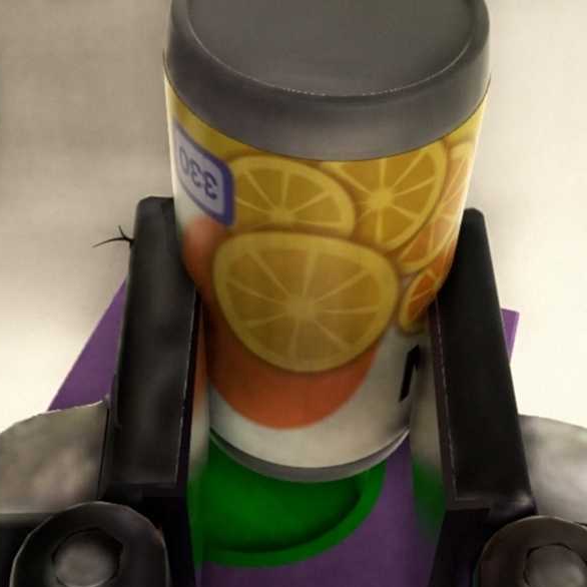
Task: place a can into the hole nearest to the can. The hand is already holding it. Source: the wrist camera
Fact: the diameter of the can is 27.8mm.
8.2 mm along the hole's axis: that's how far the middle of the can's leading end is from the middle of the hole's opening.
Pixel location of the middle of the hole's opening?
(253, 453)
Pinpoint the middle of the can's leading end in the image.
(306, 389)
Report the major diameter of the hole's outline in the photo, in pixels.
234 px
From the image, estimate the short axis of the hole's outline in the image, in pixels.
184 px
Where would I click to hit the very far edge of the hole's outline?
(261, 368)
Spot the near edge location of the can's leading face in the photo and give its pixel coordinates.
(301, 484)
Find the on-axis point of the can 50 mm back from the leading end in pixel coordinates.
(331, 13)
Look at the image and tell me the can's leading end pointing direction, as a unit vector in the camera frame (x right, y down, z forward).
[-0.05, 0.62, 0.78]
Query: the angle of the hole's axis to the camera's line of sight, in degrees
38 degrees
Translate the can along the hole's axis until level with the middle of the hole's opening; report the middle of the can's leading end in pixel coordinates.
(302, 432)
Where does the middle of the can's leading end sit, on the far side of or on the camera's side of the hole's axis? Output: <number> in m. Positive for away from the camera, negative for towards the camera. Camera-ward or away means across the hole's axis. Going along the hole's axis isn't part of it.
0.004
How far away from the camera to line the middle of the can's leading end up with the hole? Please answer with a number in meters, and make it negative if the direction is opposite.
-0.004
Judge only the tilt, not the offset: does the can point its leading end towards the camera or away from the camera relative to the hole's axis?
away
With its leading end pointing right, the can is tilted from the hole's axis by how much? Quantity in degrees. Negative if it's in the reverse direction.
1
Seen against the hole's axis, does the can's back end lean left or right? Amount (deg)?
left, 1 degree
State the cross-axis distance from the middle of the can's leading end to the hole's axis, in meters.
0.007 m
